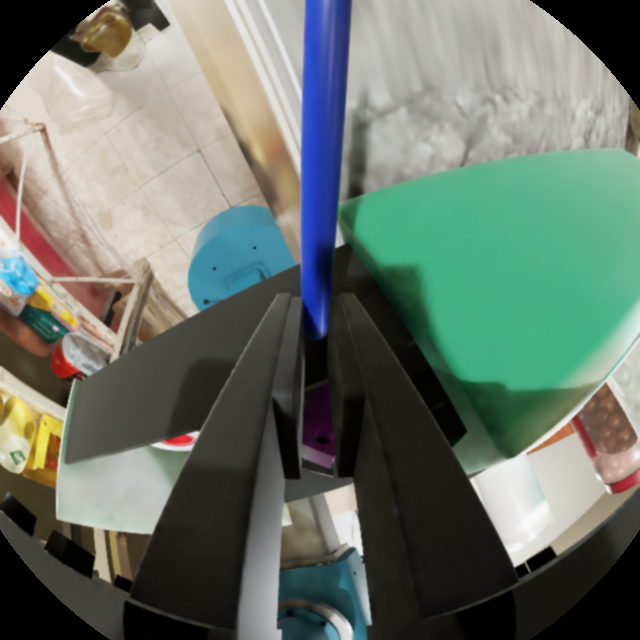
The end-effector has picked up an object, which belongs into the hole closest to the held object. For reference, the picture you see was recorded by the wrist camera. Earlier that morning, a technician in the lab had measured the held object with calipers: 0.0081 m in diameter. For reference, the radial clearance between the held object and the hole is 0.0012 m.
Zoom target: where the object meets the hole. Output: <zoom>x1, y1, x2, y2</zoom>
<zoom>190, 250, 460, 520</zoom>
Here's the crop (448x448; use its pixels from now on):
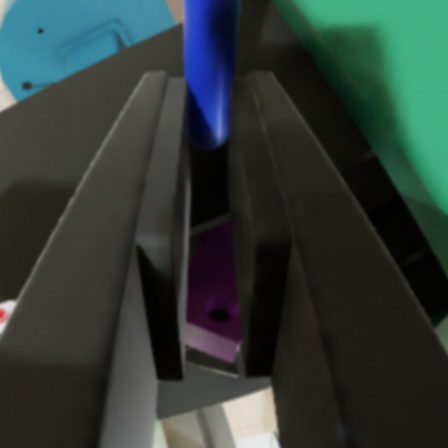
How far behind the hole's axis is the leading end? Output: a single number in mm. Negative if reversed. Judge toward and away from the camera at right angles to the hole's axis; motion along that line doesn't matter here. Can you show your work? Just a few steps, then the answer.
Leading end at [207, 138], hole at [220, 307]
Gap along the axis ≈ 87.9 mm
Pushed straight in, it lands at [201, 300]
Its miss has a component of 5.5 px away from the viewer
Scale that way ≈ 2.6 px/mm
Offset = 5.5 / 2.6 = 2.1 mm
Answer: +2.1
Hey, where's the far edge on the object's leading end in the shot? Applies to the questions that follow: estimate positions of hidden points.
[208, 123]
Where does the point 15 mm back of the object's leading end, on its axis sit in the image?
[209, 77]
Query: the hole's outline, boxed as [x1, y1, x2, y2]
[205, 294, 235, 321]
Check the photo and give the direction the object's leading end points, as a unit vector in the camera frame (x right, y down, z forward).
[-0.04, 0.70, 0.72]
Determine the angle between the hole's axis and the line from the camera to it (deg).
19
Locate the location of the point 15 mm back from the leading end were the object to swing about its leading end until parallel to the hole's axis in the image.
[209, 78]
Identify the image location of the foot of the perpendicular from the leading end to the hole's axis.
[242, 150]
